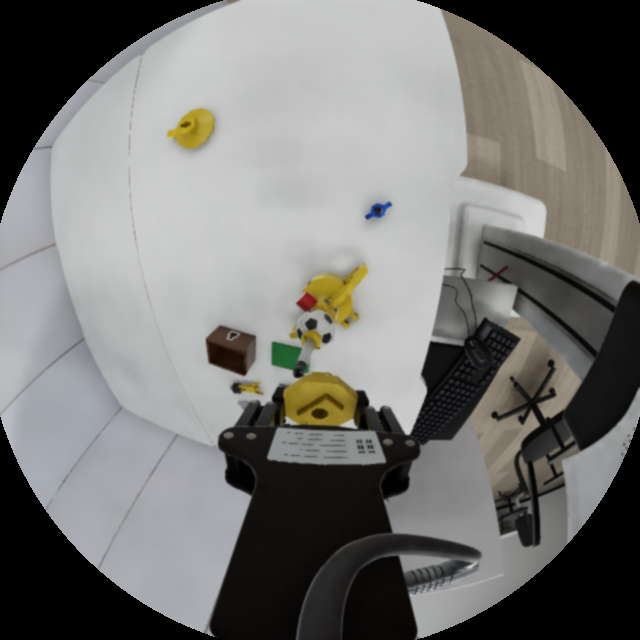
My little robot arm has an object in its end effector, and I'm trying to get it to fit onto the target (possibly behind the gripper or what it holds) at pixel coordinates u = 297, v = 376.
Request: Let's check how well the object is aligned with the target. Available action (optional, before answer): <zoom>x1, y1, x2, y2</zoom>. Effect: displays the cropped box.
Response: <zoom>260, 340, 360, 440</zoom>
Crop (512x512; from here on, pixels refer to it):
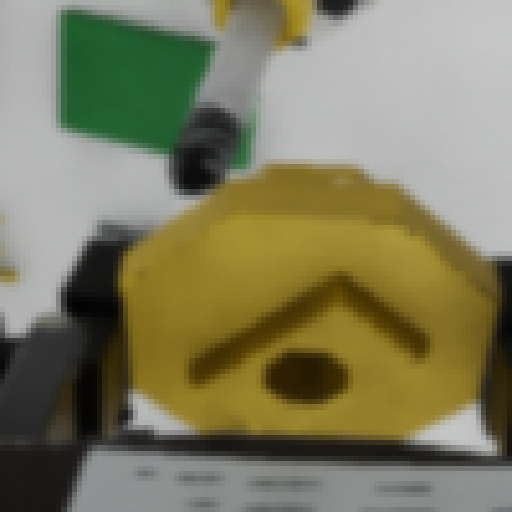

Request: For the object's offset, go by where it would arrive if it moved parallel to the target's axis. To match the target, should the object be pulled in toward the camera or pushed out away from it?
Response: Pushed out

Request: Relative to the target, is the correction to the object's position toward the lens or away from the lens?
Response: Away from the lens

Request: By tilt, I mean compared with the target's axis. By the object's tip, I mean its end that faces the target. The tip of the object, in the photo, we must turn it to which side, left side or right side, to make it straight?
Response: right

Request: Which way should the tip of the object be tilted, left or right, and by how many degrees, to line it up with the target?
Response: Right, 9 degrees

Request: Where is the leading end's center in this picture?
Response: (309, 236)

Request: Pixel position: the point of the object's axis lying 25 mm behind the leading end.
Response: (306, 369)

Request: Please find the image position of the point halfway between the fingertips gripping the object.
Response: (307, 315)

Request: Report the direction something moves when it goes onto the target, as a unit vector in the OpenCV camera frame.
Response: [0.18, -0.46, 0.87]

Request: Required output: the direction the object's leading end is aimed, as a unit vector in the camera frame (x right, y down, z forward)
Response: [0.02, -0.46, 0.89]

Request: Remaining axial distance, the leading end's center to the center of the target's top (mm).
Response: 18.8 mm

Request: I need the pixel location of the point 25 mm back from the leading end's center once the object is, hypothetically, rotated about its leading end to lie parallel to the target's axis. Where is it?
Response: (275, 367)

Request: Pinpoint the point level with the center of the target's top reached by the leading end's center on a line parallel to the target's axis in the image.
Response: (330, 154)

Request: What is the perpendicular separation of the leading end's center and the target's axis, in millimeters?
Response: 25.1 mm
